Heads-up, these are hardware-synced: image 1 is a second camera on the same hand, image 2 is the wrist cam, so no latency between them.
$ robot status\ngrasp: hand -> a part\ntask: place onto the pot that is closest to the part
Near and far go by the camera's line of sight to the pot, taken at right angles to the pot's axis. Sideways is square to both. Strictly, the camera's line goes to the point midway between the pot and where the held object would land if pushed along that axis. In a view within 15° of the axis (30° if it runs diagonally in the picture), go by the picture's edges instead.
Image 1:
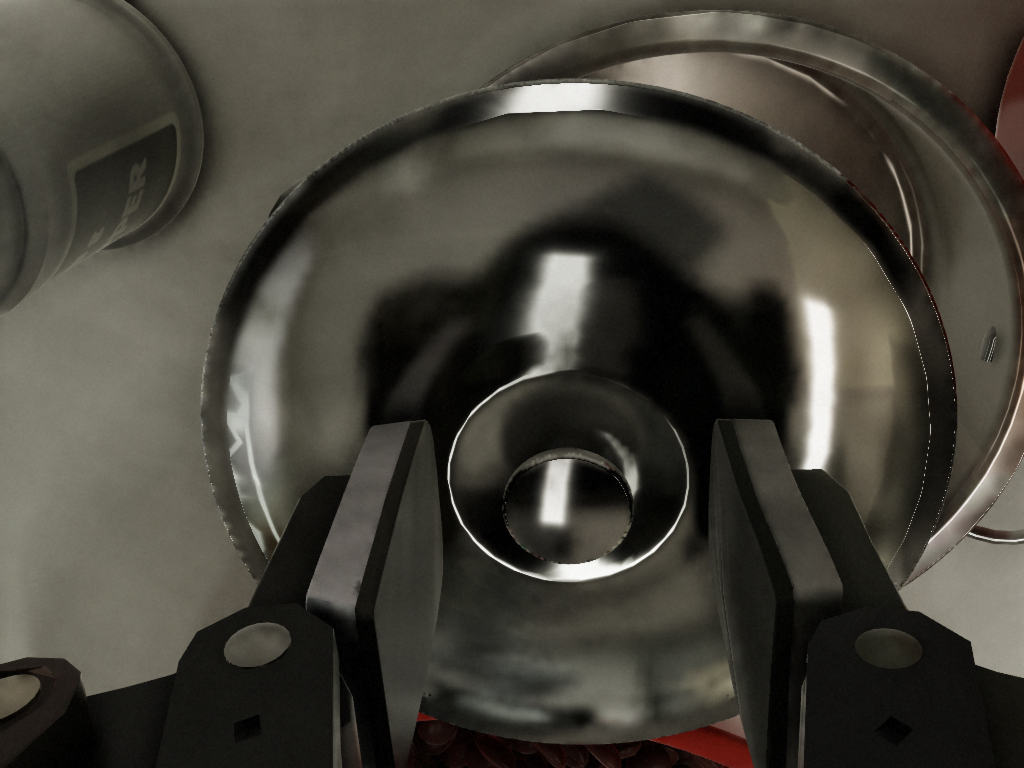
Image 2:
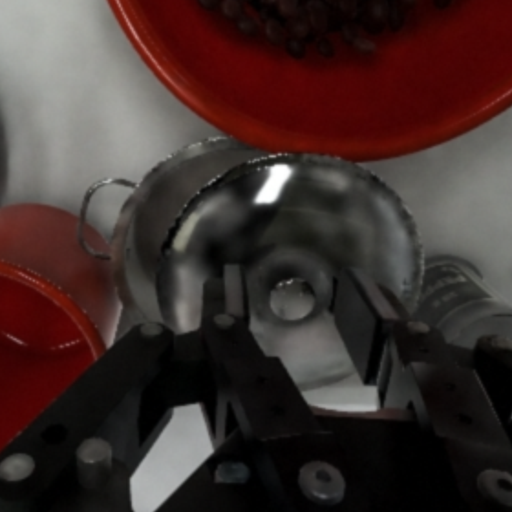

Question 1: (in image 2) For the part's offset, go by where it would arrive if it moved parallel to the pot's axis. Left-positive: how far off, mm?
-15.5 mm
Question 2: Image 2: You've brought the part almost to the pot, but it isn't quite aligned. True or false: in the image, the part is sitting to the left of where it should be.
False
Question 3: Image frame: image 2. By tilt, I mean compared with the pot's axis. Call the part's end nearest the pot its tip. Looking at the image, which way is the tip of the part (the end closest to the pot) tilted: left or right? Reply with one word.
right
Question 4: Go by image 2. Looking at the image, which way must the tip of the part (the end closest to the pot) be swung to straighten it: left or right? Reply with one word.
left
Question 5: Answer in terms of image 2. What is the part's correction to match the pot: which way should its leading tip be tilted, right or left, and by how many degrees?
Left, 2 degrees
